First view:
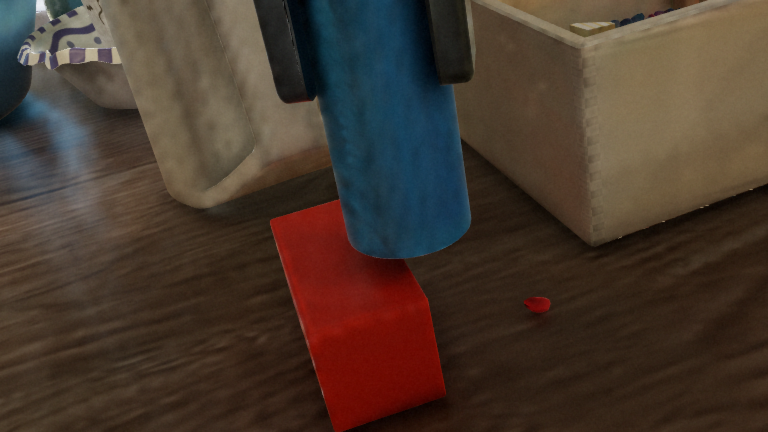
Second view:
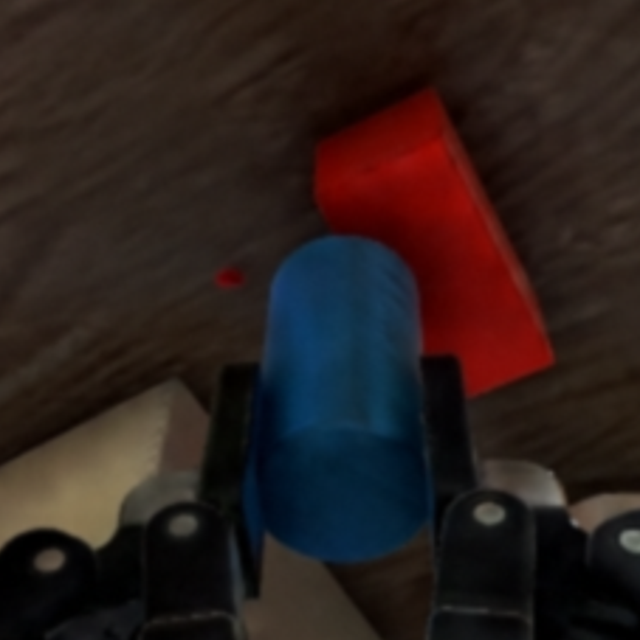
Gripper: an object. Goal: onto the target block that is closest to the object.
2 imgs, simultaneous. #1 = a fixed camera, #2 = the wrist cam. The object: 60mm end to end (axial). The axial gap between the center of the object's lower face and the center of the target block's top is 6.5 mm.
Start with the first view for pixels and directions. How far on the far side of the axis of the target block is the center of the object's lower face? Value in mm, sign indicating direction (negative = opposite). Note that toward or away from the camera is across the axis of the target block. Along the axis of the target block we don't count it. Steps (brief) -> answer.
The first view: leading end at (409, 228), target block at (339, 253)
The second view: leading end at (344, 297), target block at (438, 284)
Let g be the gap along the axis, d the offset away from the first view's camera, and s the offset to the right in the first view
s ≈ 17.9 mm
In the first view it looks 1.7 mm out along the axis: 0.86 g + 0.52 d - 0.03 s = 1.7
In the second view it looks 0.2 mm out along the axis: 0.48 g + 0.86 d + 0.15 s = 0.2
Solving: g = 6.6 mm, d = -6.6 mm
Answer: -6.6
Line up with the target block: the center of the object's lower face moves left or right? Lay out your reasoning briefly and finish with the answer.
Leading end at (409, 228), target block at (339, 253)
Gap along the axis ≈ 6.5 mm
Pushed straight on, it lands at (413, 251)
Its miss has a component of 73.3 px right
Scale that way ≈ 4.1 px/mm
Offset = 73.3 / 4.1 = 17.9 mm
Answer: left
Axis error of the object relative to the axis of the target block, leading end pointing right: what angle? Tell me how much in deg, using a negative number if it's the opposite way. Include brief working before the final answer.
Leading end at (409, 228)
50 mm back along its center line: (373, 19)
If it were straight, that would be at (369, 23)
The difference has a component of 5.0 px right
At about 4.82 px/mm, that's 5.0 / 4.82 = 1.0 mm
Its back end leans asin(1.0 / 50) = 1° that way, so its leading end points left
Answer: -1
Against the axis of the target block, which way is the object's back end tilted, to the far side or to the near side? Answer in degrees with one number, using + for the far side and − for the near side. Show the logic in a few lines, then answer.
If it were straight, the object would be seen about 60° from end-on
It's seen about 63° from end-on
Its back end leans 63 - 60 = 3° to the far side, so its leading end points to the near side
Answer: 3
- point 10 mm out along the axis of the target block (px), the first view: (330, 219)
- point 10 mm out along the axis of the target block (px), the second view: (441, 308)
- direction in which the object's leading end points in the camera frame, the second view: [0.07, -0.58, 0.81]
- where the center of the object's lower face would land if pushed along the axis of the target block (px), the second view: (344, 282)
